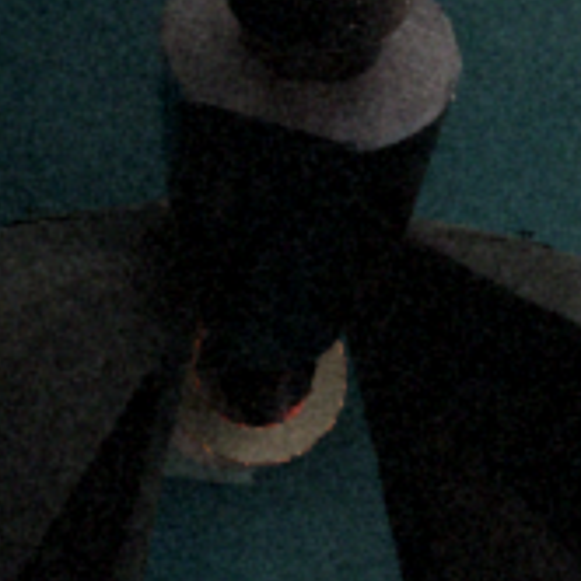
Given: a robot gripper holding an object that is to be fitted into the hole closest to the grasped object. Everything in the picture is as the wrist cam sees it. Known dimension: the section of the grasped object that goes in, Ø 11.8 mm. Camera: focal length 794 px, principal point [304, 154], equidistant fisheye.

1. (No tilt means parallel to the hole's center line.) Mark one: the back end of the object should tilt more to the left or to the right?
right

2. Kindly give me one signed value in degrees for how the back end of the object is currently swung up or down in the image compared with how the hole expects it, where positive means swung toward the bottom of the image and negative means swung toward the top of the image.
-10°

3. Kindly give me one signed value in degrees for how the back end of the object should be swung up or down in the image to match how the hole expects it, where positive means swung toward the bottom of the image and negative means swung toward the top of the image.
+10°

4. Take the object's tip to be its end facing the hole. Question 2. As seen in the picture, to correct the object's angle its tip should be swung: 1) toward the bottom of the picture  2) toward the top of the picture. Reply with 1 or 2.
2

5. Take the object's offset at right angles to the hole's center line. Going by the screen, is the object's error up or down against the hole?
The error is down on the screen.

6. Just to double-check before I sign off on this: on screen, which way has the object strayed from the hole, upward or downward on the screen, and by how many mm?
Downward, 2.2 mm
